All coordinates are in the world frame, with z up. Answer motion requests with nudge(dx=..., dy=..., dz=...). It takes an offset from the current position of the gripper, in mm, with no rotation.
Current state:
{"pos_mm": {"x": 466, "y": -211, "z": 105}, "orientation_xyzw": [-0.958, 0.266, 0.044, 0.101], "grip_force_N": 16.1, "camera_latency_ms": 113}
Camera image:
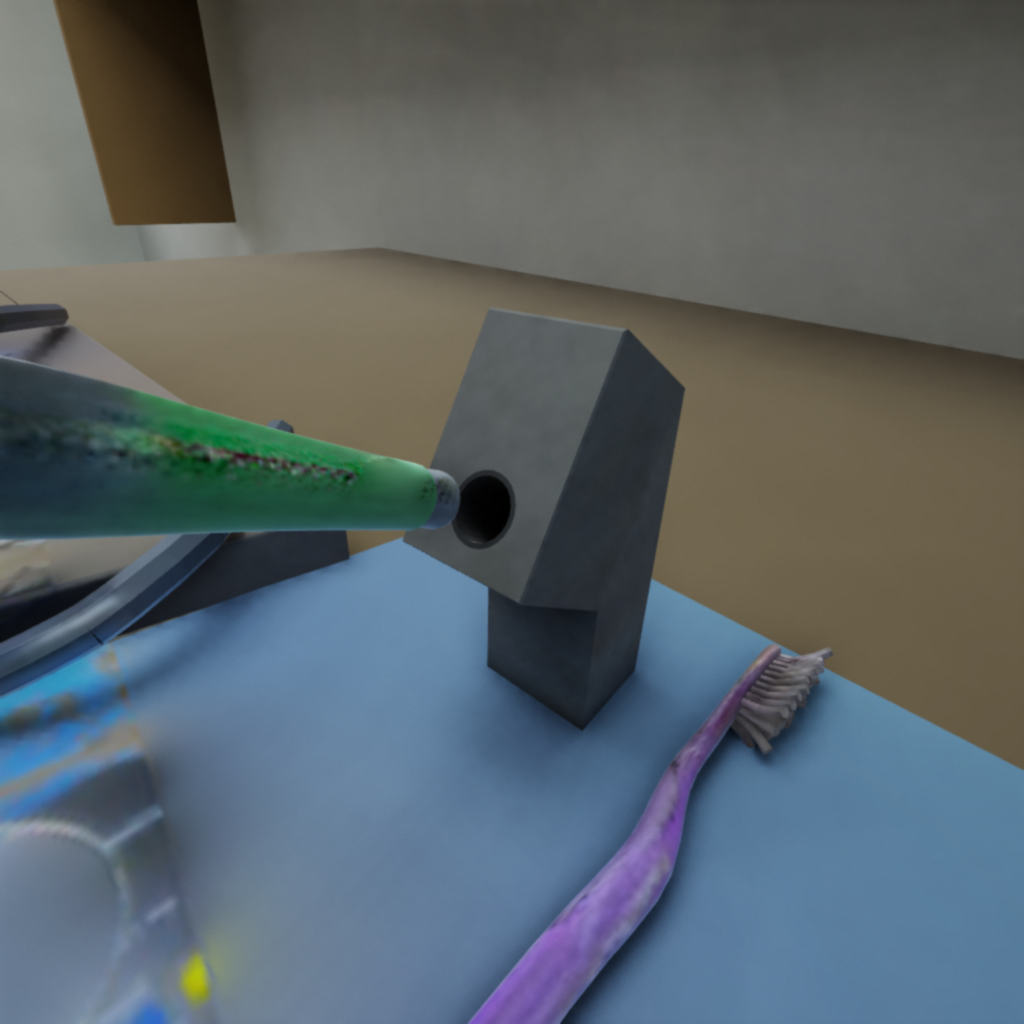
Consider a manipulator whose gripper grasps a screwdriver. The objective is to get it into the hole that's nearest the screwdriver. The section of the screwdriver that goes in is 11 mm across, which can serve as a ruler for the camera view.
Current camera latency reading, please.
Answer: 113 ms

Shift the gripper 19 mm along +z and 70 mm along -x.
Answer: nudge(dx=-70, dy=0, dz=19)
